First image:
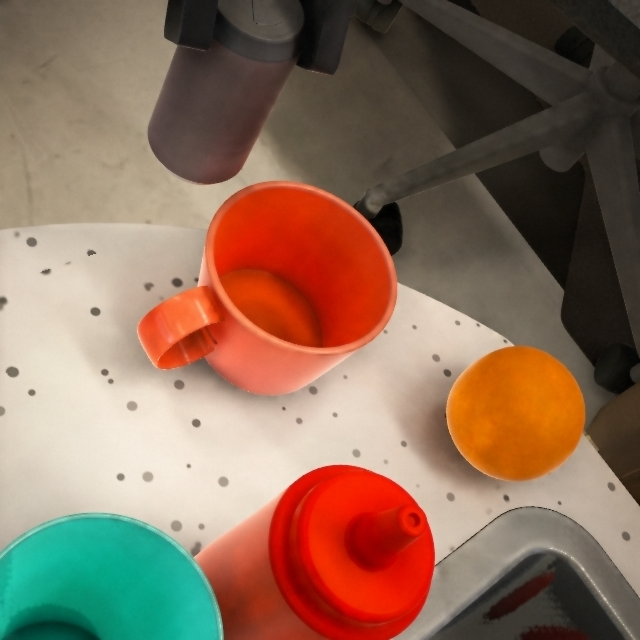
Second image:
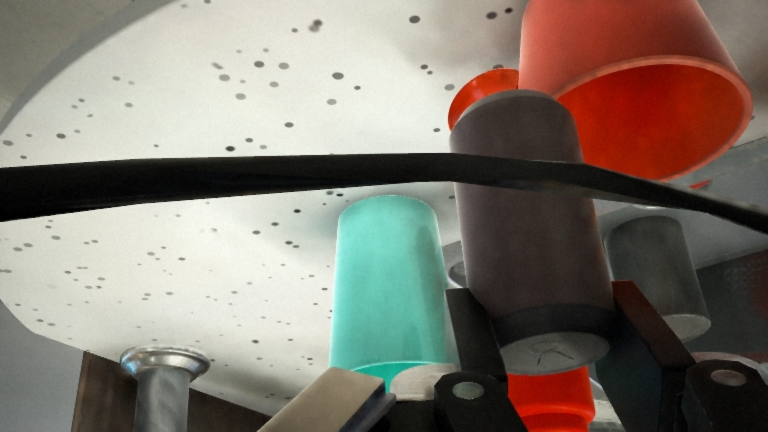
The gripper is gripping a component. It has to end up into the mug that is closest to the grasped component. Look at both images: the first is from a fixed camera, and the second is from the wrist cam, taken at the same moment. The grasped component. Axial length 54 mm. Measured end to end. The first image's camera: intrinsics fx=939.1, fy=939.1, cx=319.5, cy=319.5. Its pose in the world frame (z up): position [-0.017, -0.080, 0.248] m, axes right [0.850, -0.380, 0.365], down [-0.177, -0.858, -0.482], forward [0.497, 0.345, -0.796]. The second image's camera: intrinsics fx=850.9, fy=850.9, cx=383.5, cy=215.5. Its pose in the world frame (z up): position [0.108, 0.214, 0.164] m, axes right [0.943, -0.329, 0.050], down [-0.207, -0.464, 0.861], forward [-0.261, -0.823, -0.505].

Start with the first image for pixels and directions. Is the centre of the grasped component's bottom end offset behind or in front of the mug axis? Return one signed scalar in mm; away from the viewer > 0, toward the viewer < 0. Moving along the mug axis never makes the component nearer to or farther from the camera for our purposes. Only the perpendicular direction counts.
7

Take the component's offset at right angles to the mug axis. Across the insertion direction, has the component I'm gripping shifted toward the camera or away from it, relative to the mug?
It has shifted away from the camera.

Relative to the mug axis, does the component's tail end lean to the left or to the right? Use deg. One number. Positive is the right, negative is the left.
1
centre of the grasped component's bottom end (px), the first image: (193, 150)
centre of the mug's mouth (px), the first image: (304, 264)
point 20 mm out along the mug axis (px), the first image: (331, 225)
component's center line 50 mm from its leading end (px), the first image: (252, 16)
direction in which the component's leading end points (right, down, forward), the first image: [-0.38, 0.48, 0.79]
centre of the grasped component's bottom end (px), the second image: (509, 121)
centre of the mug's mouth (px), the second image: (631, 133)
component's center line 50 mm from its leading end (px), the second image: (546, 334)
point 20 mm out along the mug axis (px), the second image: (647, 201)
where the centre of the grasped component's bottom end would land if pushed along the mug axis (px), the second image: (502, 78)
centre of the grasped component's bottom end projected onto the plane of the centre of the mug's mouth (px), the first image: (182, 177)

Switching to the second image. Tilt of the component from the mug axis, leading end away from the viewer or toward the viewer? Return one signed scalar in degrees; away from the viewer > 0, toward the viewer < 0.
0

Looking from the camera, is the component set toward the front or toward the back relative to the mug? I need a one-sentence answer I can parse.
It is set toward the front.

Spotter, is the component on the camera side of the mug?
Yes
